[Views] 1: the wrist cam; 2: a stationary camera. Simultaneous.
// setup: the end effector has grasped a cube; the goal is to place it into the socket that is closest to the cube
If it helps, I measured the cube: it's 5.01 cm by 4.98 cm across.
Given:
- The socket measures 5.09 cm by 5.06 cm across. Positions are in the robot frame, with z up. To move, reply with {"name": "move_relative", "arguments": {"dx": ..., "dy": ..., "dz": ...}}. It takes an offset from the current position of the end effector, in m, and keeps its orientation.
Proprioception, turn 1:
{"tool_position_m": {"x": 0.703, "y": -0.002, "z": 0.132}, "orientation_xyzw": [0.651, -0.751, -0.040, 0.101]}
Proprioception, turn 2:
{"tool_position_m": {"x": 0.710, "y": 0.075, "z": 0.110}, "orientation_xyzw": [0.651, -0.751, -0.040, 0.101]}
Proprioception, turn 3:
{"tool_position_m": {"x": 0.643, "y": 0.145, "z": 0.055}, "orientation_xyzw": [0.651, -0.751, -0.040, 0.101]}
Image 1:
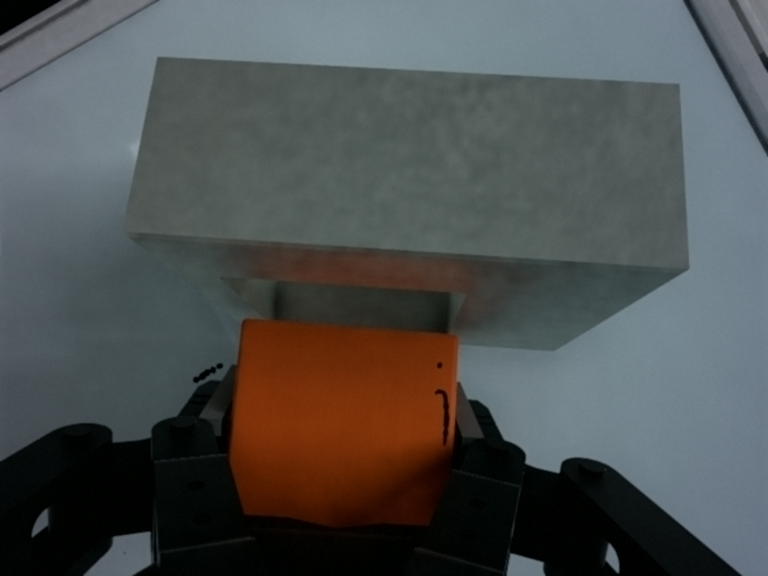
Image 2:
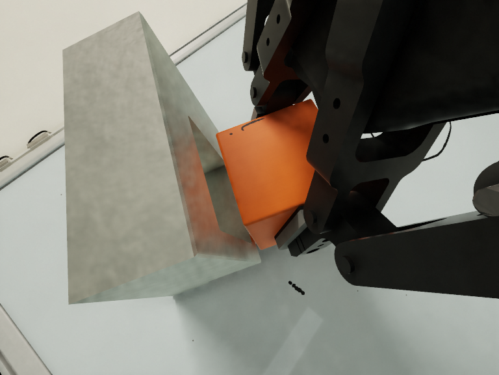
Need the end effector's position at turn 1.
{"x": 0.703, "y": -0.002, "z": 0.132}
